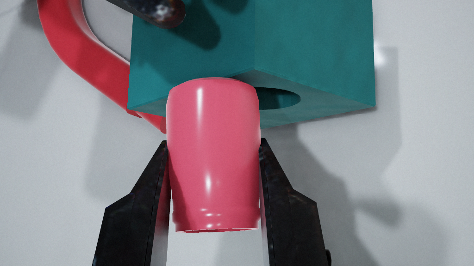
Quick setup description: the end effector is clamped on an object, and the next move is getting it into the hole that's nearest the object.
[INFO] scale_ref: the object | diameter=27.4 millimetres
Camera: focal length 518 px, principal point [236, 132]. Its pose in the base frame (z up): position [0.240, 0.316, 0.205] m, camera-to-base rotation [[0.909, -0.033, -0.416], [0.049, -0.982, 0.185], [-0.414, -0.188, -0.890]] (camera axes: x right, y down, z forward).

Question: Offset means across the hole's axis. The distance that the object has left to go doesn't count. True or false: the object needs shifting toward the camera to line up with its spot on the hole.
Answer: False

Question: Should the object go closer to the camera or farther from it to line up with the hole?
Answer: Farther

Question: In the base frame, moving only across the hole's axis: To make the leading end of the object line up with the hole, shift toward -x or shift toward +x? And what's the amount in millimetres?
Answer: 6 mm +x

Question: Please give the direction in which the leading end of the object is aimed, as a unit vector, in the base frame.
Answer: [-0.10, 1.00, 0.00]

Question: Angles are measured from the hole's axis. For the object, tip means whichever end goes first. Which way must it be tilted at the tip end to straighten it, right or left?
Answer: right

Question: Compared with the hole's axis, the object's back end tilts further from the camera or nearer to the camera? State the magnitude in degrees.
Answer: 1 degree nearer
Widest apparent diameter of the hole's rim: 87 px
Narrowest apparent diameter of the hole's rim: 23 px
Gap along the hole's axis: 2 mm

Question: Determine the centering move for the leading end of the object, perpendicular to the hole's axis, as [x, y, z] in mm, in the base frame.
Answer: [5.7, 0.2, -22.0]

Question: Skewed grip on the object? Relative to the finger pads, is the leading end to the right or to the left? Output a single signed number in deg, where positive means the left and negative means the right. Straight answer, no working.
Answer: 1
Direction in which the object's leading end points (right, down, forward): [-0.04, -0.97, 0.22]
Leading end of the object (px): [212, 88]

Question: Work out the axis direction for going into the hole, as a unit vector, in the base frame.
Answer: [-0.03, 1.00, 0.00]
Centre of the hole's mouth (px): [257, 99]
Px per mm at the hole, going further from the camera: 0.8
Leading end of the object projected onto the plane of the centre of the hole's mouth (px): [212, 83]
